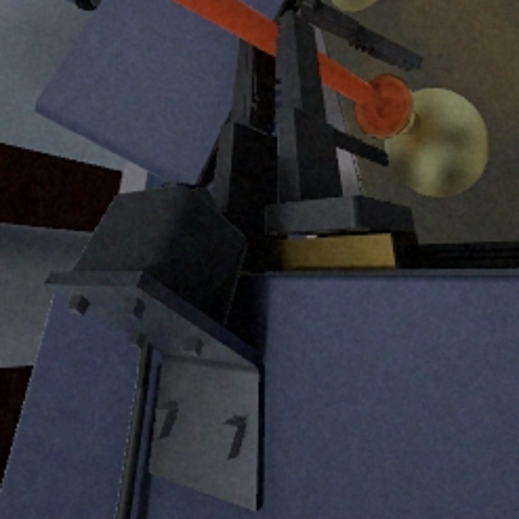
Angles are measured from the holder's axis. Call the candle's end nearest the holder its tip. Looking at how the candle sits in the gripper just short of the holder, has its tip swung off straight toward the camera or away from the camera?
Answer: Its tip has swung 8° away from the camera.
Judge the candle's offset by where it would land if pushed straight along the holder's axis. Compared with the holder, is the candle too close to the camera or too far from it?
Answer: Too far
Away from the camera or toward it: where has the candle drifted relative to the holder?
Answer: Away from it
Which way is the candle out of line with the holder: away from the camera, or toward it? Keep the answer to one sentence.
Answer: It is out of line away from the camera.
